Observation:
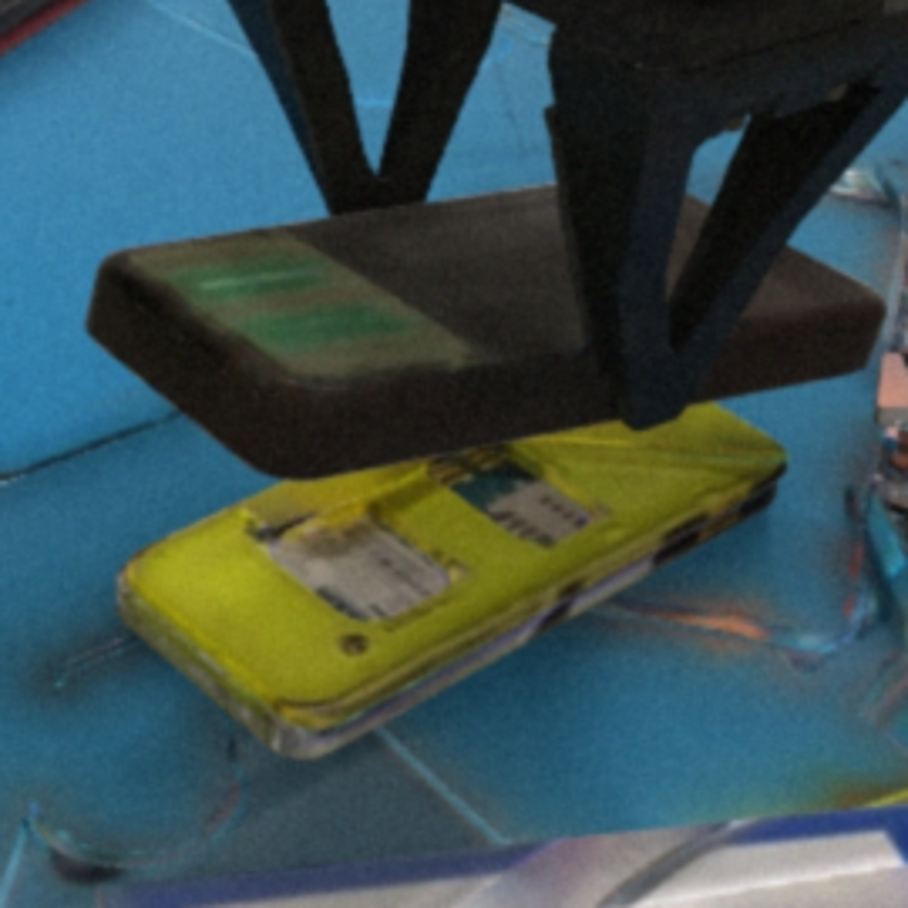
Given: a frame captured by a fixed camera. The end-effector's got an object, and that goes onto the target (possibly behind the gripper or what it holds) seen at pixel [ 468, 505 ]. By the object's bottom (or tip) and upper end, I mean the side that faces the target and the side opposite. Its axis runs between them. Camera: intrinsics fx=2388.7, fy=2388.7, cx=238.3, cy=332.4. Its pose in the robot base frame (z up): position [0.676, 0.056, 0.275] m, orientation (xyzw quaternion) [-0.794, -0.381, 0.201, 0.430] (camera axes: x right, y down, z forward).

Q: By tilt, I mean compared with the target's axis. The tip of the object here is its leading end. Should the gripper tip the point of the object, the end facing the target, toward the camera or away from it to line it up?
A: Away from it
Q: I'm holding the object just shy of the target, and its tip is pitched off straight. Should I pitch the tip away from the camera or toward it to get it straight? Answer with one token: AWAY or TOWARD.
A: AWAY
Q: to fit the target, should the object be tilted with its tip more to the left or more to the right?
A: right
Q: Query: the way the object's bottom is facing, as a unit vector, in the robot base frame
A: [0.03, -0.22, -0.98]
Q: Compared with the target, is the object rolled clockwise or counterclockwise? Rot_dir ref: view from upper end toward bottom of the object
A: clockwise
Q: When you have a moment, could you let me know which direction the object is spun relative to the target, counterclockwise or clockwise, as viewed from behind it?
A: Clockwise
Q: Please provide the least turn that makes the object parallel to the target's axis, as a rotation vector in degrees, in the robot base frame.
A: [12, 2, 0]
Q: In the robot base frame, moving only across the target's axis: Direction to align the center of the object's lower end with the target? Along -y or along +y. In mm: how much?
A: +y, 2.1 mm
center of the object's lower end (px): (479, 340)
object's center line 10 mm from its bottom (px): (491, 287)
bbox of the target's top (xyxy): [110, 327, 803, 729]
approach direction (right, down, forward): [-0.01, 0.84, 0.55]
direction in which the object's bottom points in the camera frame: [-0.16, 0.90, 0.40]
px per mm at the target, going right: 5.6
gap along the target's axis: 37.1 mm
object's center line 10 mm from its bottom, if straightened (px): (483, 291)
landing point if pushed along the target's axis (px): (466, 514)
